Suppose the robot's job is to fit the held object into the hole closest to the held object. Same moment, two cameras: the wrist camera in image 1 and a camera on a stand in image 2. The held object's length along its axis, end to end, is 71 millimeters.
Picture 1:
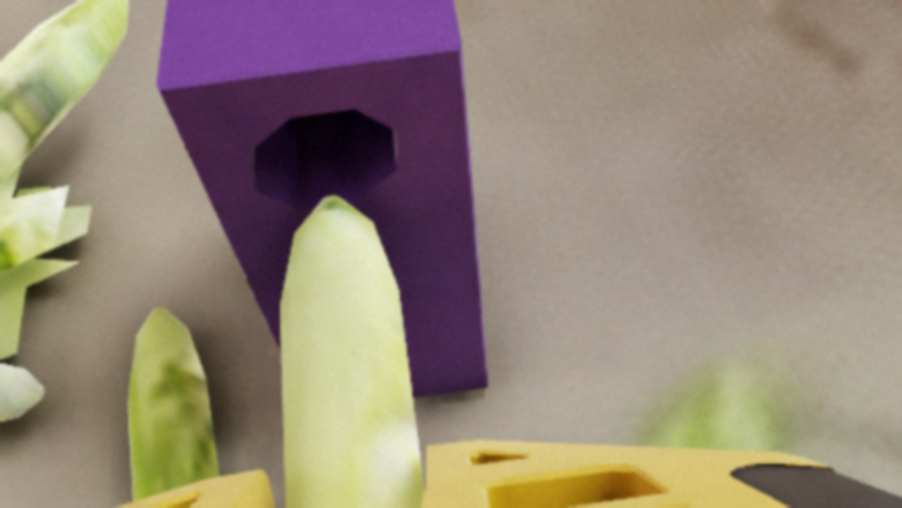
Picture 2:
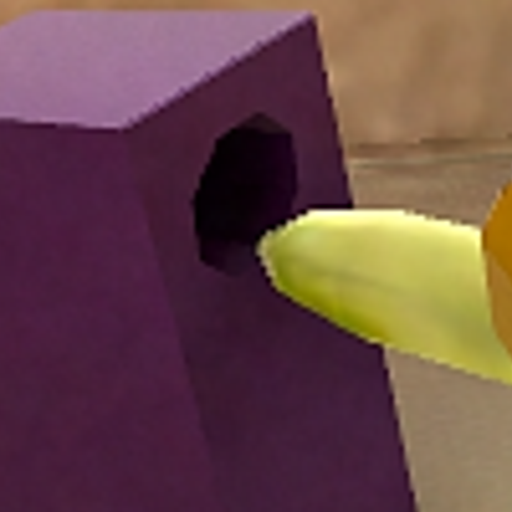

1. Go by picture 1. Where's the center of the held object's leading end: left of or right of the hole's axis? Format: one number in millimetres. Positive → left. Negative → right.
-1

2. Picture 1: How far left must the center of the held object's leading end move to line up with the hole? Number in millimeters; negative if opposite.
+1

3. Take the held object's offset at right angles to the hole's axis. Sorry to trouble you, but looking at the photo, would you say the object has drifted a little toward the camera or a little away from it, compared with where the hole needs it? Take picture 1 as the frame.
away

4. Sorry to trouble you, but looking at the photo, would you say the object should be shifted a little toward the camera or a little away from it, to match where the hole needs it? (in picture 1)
toward

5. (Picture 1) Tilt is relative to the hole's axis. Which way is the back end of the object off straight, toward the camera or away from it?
Away from the camera, by 6.5°.

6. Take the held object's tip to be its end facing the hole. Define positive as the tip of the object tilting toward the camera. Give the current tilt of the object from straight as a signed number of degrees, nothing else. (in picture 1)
6.5

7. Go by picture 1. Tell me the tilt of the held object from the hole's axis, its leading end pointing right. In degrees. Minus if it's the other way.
-1.6

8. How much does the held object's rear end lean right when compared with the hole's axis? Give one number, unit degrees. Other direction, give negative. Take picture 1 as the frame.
+1.6
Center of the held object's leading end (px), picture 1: (331, 199)
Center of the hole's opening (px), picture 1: (324, 161)
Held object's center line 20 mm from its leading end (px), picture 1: (343, 356)
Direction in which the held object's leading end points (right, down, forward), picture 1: [-0.13, -0.86, 0.50]
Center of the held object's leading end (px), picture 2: (264, 244)
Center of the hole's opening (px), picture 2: (247, 194)
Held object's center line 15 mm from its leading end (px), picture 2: (389, 277)
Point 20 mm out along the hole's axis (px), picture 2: (413, 214)
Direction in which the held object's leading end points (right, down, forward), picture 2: [-0.76, -0.19, 0.62]
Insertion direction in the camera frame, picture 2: [-0.73, -0.08, 0.68]
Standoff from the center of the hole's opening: 1 mm
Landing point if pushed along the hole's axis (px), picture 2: (256, 243)
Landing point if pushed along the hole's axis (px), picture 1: (330, 193)

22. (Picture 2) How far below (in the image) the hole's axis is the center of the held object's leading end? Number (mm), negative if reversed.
+5

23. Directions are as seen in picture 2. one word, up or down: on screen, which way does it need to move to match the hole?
up
